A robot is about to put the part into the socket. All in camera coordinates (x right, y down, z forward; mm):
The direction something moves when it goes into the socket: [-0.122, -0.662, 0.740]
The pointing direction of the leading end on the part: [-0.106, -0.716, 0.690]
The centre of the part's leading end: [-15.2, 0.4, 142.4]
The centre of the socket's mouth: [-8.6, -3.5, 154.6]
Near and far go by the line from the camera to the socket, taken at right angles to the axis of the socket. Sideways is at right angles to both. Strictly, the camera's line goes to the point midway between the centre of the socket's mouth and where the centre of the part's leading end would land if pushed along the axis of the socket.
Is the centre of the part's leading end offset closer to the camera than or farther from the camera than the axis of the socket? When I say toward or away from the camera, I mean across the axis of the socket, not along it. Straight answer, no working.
Closer
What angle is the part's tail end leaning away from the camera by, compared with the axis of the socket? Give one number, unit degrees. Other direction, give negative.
4
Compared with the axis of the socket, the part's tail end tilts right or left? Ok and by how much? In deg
Left, 1 deg
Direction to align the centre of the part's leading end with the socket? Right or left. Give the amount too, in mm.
Right, 7.9 mm
